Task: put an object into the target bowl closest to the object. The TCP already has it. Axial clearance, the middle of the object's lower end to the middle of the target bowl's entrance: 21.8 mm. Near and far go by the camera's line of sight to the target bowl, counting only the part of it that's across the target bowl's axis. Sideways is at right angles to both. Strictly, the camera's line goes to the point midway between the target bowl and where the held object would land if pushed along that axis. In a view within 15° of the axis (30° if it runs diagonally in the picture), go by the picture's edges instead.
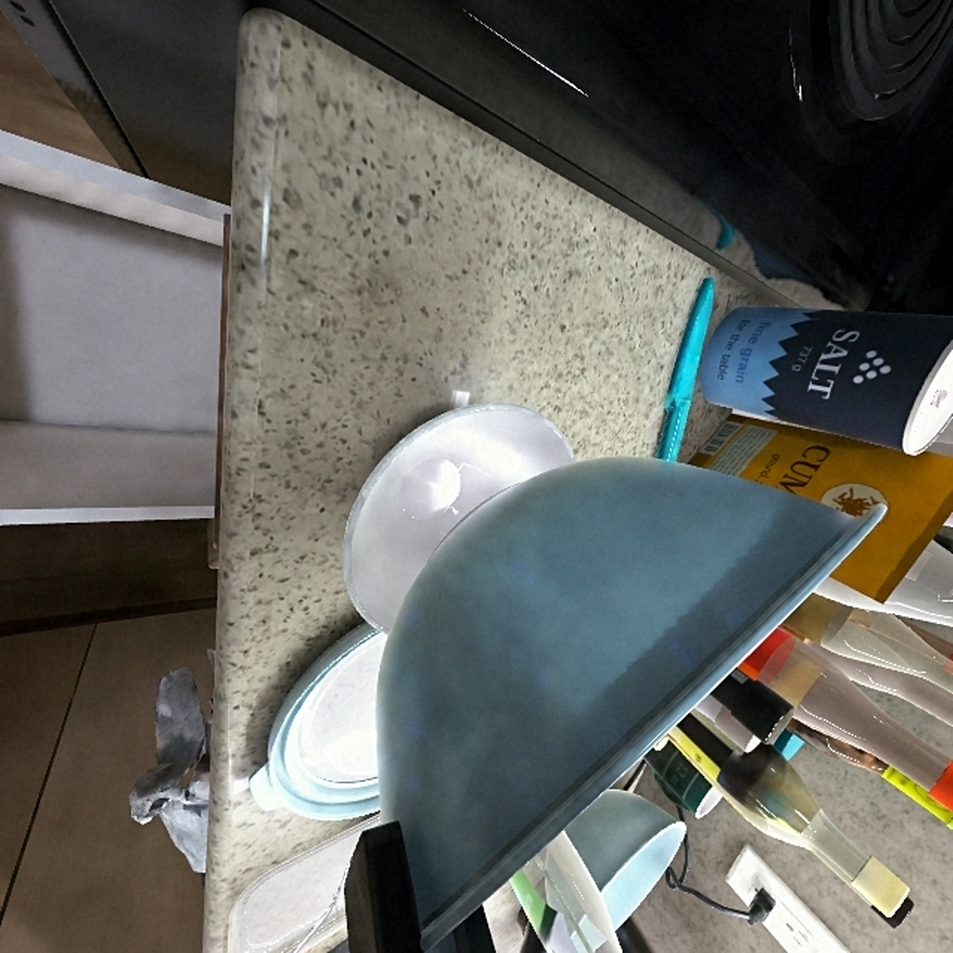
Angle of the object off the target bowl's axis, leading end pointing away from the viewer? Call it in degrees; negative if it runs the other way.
-17.1

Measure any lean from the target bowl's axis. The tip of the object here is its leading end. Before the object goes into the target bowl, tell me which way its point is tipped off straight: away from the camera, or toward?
Toward

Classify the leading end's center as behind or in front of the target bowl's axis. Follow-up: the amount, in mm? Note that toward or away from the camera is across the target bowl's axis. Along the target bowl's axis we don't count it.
in front, 5.0 mm

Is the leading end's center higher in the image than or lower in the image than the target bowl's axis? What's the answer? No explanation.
higher

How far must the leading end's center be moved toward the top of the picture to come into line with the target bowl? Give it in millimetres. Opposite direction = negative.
-1.3
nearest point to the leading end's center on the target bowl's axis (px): [501, 557]
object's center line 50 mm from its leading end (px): [578, 645]

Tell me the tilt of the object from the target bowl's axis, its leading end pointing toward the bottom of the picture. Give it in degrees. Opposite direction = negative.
-6.0

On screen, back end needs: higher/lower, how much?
Higher, 6.0°
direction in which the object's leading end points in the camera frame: [-0.57, -0.60, 0.57]
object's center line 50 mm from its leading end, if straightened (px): [577, 624]
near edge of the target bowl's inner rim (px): [394, 458]
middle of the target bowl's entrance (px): [476, 534]
